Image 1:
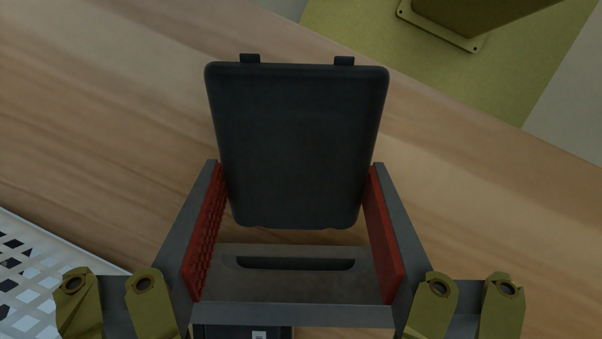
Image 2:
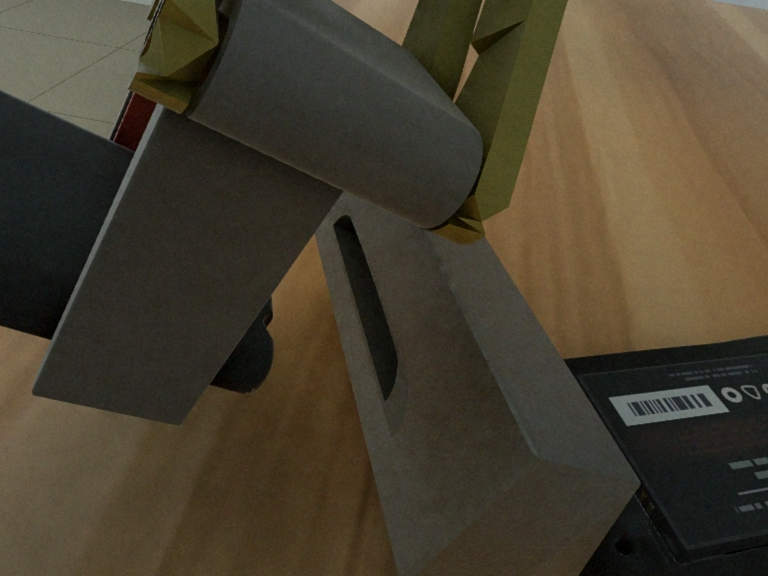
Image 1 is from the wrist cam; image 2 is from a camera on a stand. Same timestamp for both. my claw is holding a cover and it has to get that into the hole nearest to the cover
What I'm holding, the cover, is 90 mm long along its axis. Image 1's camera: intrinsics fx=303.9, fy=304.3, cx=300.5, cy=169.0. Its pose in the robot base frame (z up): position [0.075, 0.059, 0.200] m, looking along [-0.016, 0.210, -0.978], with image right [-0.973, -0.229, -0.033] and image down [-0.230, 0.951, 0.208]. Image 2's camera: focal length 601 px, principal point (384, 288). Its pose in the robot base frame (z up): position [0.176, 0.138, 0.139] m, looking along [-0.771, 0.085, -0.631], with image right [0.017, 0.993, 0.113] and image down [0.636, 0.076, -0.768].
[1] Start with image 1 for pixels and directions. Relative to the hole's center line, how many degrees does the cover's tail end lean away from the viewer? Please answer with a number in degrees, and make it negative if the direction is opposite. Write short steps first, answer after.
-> If it were straight, the cover would be seen about 41° from end-on
It's seen about 37° from end-on
Its tail end leans 41 - 37 = 4° toward the viewer, so its leading end points away from the viewer
Answer: -4
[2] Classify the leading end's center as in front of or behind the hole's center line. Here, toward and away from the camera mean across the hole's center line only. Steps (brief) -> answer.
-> Image 1: leading end at (294, 226), hole at (295, 263)
Image 2: leading end at (267, 285), hole at (362, 286)
Let g be the gap along the axis, d the offset away from image 1's camera, and s the offset to the right in image 1
s ≈ -0.8 mm
In image 1 it looks 18.7 mm out along the axis: 0.56 g + 0.83 d = 18.7
In image 2 it looks 20.8 mm out along the axis: 0.89 g + 0.23 d + 0.4 s = 20.8
Solving: g = 21.7 mm, d = 7.9 mm
Answer: behind
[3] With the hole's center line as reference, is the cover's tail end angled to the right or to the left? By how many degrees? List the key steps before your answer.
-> Leading end at (294, 226)
50 mm back along its center line: (295, 152)
If it were straight, that would be at (295, 148)
The difference has a component of 0.0 px to the right
At about 2.37 px/mm, that's 0.0 / 2.37 = 0.0 mm
Its tail end leans asin(0.0 / 50) = 0° that way
Answer: 0°
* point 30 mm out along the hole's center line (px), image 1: (296, 228)
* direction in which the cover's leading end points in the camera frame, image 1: [-0.02, 0.74, 0.67]
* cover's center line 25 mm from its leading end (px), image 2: (160, 243)
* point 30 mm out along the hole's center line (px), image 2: (248, 244)
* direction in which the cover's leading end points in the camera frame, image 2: [0.79, 0.35, 0.51]
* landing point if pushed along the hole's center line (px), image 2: (347, 312)
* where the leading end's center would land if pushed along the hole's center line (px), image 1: (294, 251)
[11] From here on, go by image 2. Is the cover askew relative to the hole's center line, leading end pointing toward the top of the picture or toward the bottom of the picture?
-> down
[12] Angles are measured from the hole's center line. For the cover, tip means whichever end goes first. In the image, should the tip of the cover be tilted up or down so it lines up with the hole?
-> up
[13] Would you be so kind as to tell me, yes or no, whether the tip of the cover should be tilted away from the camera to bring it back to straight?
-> No
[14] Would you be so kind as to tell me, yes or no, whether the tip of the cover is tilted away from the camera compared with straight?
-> Yes
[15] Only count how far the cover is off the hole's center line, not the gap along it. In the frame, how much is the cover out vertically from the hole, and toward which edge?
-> 7.1 mm, toward the bottom edge
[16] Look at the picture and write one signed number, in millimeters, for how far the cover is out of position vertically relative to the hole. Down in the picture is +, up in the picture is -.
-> +7.1 mm
